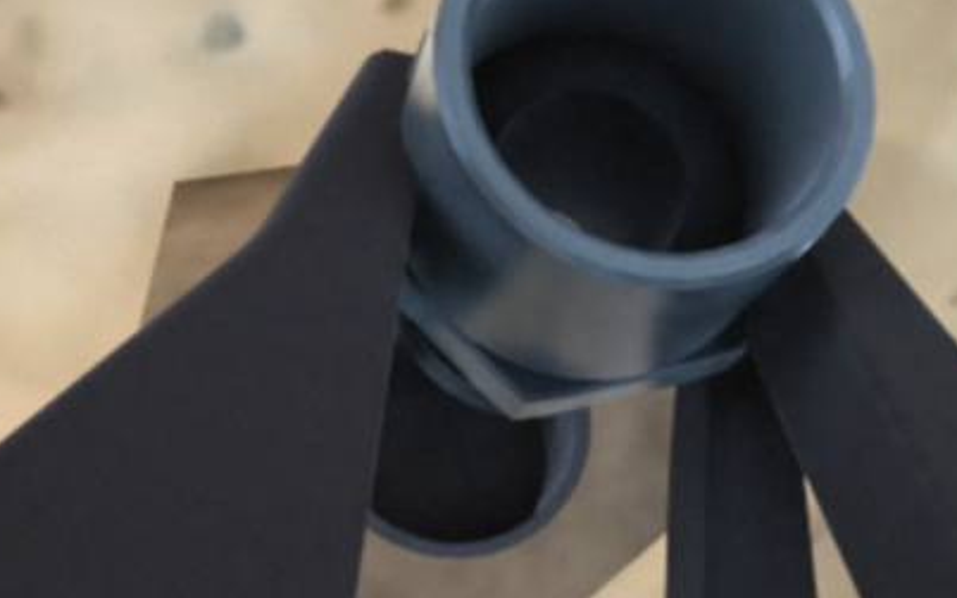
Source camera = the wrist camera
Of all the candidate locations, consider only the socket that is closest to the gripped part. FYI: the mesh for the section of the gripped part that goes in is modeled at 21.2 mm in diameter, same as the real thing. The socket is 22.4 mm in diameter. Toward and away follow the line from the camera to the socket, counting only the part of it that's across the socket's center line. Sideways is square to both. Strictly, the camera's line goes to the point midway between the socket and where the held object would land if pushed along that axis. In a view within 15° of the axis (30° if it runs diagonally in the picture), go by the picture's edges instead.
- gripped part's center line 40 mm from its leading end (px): (653,82)
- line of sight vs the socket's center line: 16.4°
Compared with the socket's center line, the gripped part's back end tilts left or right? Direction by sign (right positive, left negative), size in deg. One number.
1.3
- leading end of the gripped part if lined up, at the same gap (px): (517,308)
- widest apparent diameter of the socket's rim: 248 px
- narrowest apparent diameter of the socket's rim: 239 px
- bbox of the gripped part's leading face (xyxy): [386, 159, 655, 419]
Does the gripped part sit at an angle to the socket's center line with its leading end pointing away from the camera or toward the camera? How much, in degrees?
away, 0.9°
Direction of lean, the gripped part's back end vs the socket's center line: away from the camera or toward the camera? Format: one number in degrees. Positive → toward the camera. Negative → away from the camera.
0.9
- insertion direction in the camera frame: [-0.25, 0.36, 0.90]
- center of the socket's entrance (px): (455,419)
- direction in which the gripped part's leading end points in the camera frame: [-0.26, 0.34, 0.90]
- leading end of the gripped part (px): (523,286)
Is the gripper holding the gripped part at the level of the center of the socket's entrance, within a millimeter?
no
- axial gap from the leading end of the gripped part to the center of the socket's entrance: 33.2 mm
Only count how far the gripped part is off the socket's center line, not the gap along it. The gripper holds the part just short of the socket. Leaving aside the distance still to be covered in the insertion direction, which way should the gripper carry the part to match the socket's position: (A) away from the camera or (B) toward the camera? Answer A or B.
B
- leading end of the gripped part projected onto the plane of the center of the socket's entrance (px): (460,400)
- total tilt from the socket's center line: 1.6°
